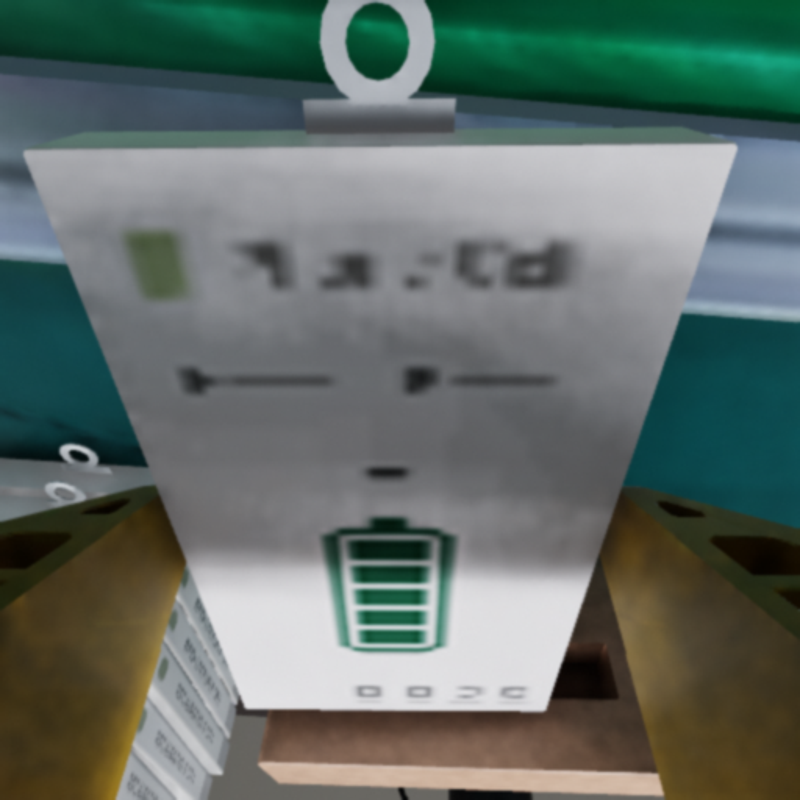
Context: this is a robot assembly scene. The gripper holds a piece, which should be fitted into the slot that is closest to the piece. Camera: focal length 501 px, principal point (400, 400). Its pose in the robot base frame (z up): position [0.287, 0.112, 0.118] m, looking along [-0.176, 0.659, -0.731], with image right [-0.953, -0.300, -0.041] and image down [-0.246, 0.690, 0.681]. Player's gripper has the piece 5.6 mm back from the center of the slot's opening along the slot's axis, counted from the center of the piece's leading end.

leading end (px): (395, 685)
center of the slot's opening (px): (467, 668)
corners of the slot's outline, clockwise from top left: (332, 641), (605, 643), (619, 699), (325, 694)
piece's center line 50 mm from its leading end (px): (391, 569)
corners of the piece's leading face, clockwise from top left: (256, 660), (535, 662), (546, 712), (244, 710)
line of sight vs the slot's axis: 19.0°
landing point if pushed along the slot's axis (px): (397, 692)
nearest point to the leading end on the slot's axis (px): (467, 661)
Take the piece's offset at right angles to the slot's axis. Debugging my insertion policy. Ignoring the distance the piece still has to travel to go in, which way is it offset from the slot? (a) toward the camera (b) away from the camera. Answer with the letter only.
a
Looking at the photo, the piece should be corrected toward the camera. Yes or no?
No
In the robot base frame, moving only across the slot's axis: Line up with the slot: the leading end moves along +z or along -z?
-z
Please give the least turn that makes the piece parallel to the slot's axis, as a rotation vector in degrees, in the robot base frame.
[-7, -3, 4]
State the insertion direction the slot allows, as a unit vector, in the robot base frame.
[-0.38, 0.92, 0.00]
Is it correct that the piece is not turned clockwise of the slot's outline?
Yes
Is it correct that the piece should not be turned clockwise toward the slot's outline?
No
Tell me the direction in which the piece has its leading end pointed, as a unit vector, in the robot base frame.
[-0.31, 0.94, 0.14]
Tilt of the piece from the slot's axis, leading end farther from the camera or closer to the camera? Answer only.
closer
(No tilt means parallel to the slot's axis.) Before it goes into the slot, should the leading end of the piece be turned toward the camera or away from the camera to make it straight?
away
